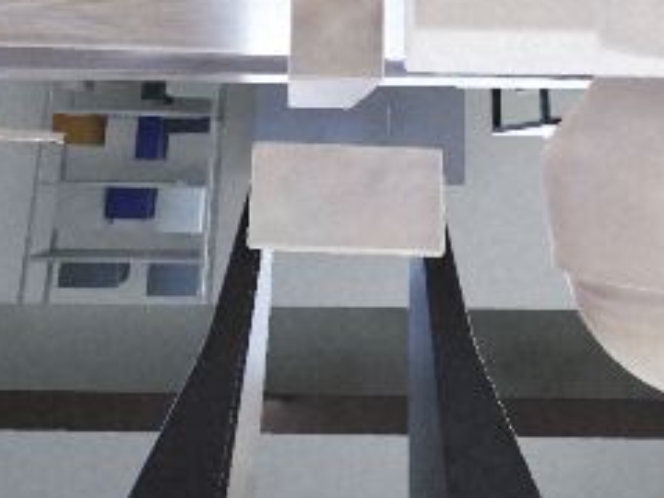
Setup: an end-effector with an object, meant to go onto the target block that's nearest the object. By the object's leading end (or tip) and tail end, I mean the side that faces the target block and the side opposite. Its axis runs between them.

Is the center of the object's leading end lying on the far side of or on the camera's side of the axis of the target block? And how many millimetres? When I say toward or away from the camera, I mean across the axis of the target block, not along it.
Can't tell exactly from this view: probably between 22.0 mm to the camera's side and 3.0 mm to the far side. I'd look again from closer, or from another side.
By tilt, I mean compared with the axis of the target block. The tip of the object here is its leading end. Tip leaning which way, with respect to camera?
Away from the camera.
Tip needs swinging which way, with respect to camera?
Toward the camera.
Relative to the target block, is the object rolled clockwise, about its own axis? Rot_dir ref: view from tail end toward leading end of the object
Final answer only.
no
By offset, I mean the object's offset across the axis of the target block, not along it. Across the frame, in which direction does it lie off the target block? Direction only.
right
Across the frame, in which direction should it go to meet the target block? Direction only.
left
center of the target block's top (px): x=326, y=97
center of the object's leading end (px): x=343, y=158
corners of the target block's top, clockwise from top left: x=285, y=78, x=386, y=82, x=352, y=108, x=286, y=106
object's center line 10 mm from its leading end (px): x=341, y=213
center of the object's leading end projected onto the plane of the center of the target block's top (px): x=345, y=97
